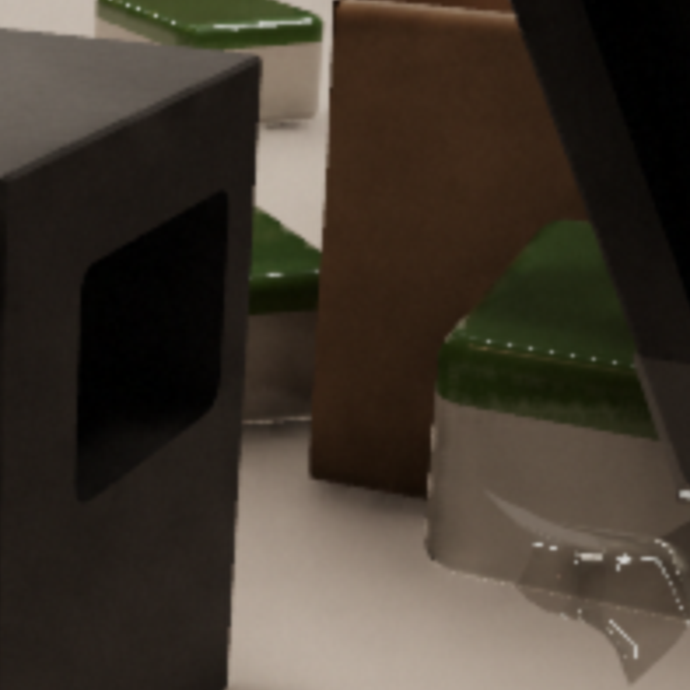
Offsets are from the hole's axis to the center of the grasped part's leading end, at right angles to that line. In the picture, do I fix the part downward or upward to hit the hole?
Fix it downward in the picture.
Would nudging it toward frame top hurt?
Yes
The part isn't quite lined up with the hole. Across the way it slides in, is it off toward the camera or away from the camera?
toward
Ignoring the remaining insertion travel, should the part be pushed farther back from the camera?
Yes.
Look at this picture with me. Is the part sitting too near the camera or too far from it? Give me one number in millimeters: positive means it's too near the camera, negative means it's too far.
+1.8 mm
